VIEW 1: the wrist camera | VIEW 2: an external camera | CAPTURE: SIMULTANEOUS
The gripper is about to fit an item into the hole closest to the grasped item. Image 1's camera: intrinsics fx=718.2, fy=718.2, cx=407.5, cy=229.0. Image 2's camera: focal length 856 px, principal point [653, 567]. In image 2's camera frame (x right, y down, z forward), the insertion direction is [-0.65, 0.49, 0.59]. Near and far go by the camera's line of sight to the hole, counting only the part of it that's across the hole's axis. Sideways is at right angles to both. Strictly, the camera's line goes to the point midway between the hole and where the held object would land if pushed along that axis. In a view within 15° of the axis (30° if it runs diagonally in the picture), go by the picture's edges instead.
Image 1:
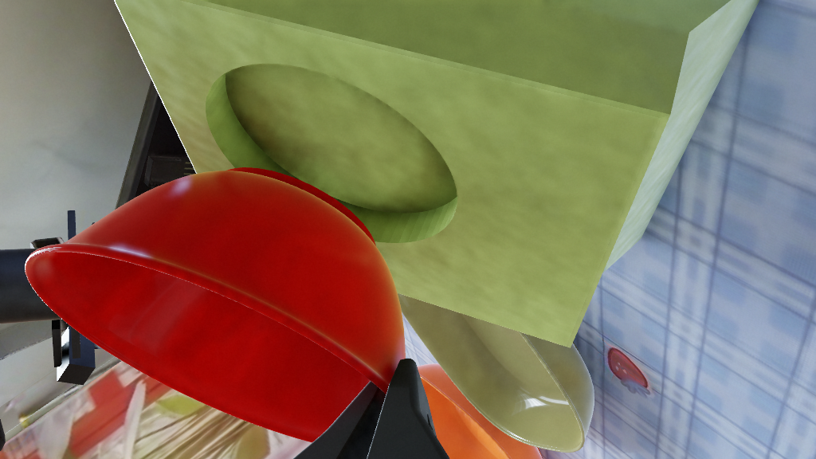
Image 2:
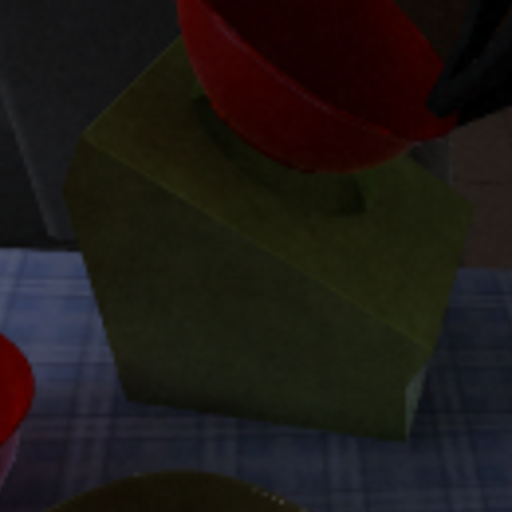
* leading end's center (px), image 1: [294, 225]
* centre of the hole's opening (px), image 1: [329, 165]
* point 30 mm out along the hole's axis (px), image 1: [285, 248]
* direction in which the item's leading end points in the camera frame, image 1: [0.33, -0.81, 0.49]
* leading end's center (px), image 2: [276, 120]
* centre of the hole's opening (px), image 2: [291, 143]
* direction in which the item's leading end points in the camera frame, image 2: [-0.66, 0.49, 0.58]
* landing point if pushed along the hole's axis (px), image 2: [263, 148]
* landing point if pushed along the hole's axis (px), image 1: [313, 188]

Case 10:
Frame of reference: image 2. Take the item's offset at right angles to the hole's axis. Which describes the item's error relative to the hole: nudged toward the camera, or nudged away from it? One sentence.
It's nudged toward the camera.

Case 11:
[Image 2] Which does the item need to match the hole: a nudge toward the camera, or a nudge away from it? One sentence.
It needs a nudge away from the camera.

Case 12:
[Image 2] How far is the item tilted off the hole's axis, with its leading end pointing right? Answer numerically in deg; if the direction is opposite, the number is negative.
-1

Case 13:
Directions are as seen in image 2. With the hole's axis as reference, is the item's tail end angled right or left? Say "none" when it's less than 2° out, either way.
none

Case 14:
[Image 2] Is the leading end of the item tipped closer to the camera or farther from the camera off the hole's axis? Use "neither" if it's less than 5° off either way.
neither

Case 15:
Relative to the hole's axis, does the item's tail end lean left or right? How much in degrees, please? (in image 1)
0°
